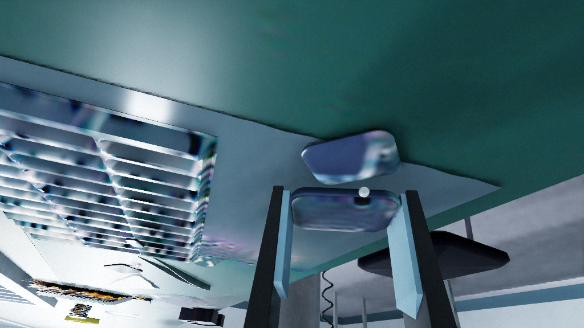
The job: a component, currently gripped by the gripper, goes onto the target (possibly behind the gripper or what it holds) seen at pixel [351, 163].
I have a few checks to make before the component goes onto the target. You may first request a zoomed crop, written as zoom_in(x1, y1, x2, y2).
zoom_in(210, 50, 440, 280)
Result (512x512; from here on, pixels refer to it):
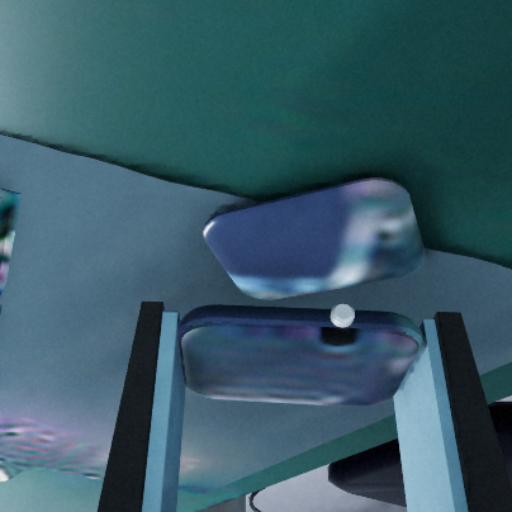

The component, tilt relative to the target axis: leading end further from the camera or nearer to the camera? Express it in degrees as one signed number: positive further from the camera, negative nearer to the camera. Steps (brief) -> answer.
If it were straight, the component would be seen about 62° from end-on
It's seen about 63° from end-on
Its rear end leans 63 - 62 = 1° further from the camera, so its leading end points nearer to the camera
Answer: -1

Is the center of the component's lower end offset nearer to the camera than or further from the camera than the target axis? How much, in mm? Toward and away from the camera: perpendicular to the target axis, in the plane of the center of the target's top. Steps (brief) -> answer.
Leading end at (292, 342), target at (314, 251)
Gap along the axis ≈ 28.0 mm
Pushed straight on, it lands at (289, 231)
Its miss has a component of 20.7 px nearer to the camera
Scale that way ≈ 2.59 px/mm
Offset = 20.7 / 2.59 = 8.0 mm
Answer: nearer, 8.0 mm

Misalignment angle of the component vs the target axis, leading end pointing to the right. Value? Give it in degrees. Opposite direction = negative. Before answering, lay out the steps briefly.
Leading end at (292, 342)
10 mm back along its center line: (293, 389)
If it were straight, that would be at (294, 389)
The difference has a component of 0.5 px to the left
At about 5.3 px/mm, that's 0.5 / 5.3 = 0.1 mm
Its rear end leans asin(0.1 / 10) = 1° that way, so its leading end points to the right
Answer: 1

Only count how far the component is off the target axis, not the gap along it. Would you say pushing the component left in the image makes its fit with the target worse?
Yes

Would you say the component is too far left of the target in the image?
Yes
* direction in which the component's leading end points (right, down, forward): [0.08, -0.82, 0.57]
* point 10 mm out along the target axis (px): (316, 287)
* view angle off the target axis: 54°
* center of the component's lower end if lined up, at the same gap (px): (321, 360)
